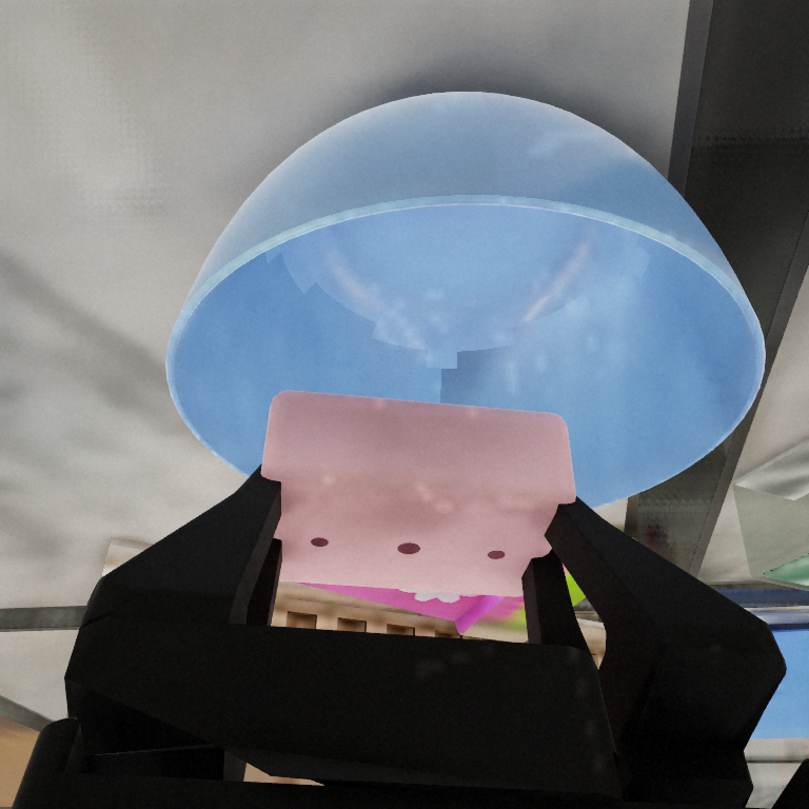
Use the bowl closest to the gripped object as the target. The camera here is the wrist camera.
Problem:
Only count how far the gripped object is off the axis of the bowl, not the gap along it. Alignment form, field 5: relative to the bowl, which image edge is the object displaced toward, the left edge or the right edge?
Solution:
Left edge

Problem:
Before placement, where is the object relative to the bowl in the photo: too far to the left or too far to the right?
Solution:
It's too far to the left.

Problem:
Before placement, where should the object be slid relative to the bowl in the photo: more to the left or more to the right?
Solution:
It should be slid more to the right.

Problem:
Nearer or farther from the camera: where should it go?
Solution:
farther

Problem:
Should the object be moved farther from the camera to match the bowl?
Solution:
Yes

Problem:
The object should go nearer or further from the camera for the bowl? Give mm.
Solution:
Further, 14.8 mm.

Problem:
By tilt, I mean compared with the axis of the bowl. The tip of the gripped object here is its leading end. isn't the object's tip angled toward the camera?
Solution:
no

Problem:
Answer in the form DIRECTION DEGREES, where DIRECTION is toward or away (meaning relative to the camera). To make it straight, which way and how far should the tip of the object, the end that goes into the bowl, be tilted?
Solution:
toward 6
